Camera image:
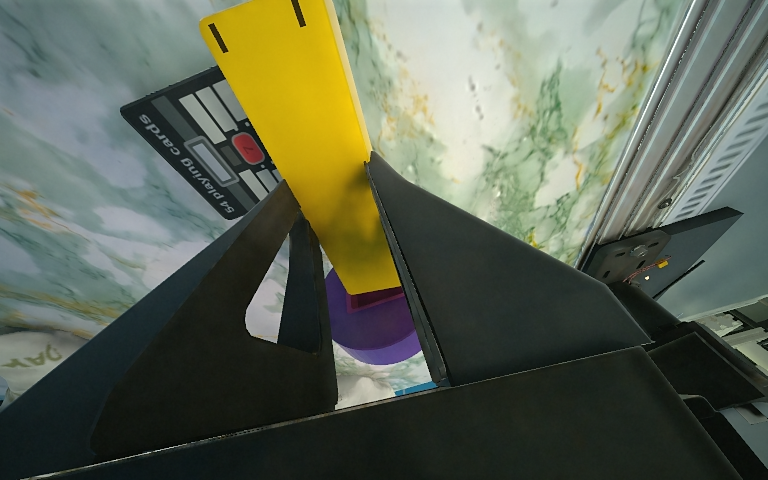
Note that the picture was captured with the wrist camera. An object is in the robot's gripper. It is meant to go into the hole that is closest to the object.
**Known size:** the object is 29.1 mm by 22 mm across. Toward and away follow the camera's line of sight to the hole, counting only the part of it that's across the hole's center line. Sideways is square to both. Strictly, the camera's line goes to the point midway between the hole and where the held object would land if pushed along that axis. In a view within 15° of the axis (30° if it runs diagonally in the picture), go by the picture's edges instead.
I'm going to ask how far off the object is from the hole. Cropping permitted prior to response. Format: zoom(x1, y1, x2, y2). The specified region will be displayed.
zoom(160, 20, 520, 380)
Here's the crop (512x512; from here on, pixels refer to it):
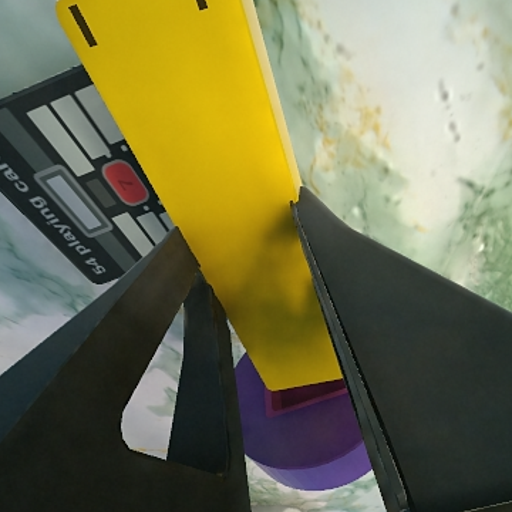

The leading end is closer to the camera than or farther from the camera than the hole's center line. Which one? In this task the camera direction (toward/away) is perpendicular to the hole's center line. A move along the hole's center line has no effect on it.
closer

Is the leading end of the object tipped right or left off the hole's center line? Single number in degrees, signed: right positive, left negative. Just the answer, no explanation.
-5

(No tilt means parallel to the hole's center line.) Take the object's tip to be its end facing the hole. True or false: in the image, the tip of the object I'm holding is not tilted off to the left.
False

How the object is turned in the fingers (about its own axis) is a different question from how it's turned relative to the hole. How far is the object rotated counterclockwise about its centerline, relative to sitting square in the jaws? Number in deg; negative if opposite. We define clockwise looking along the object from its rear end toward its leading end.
-5

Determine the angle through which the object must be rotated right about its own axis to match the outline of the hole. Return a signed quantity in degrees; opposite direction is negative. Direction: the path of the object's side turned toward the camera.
+7

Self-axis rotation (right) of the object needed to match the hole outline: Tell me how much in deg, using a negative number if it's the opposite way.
+7
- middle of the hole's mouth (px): [306, 374]
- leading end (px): [307, 362]
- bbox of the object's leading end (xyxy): [268, 334, 347, 393]
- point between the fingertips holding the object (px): [253, 227]
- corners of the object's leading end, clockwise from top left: [272, 348], [341, 334], [347, 379], [268, 393]
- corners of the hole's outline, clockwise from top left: [269, 364], [336, 341], [349, 386], [272, 412]
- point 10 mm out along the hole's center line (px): [298, 360]
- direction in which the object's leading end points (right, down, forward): [0.23, 0.73, 0.64]
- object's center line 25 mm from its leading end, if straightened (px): [282, 317]
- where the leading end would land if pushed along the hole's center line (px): [317, 381]
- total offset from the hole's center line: 6.9 mm
